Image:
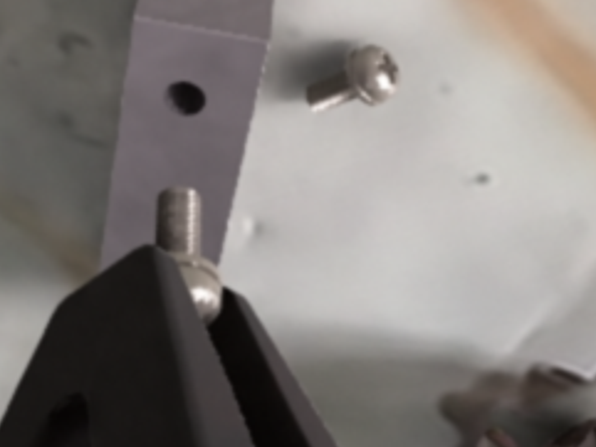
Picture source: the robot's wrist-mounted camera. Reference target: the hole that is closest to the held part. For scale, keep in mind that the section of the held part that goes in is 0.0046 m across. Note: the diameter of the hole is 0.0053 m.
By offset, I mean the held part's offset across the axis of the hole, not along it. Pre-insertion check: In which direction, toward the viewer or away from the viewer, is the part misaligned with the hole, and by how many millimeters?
Toward the viewer, 3.3 mm

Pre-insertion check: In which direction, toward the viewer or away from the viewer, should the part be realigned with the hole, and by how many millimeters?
Away from the viewer, 3.3 mm

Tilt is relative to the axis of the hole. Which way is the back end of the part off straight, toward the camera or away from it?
Away from the camera, by 7°.

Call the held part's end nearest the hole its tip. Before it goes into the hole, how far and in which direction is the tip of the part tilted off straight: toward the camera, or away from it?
7° toward the camera

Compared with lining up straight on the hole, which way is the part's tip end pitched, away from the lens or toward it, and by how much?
Toward the lens, 7°

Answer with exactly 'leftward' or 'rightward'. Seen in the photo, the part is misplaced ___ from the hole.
rightward

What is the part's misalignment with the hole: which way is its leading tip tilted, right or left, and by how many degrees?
Left, 7 degrees

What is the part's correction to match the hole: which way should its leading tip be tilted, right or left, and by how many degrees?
Right, 7 degrees

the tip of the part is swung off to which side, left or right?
left
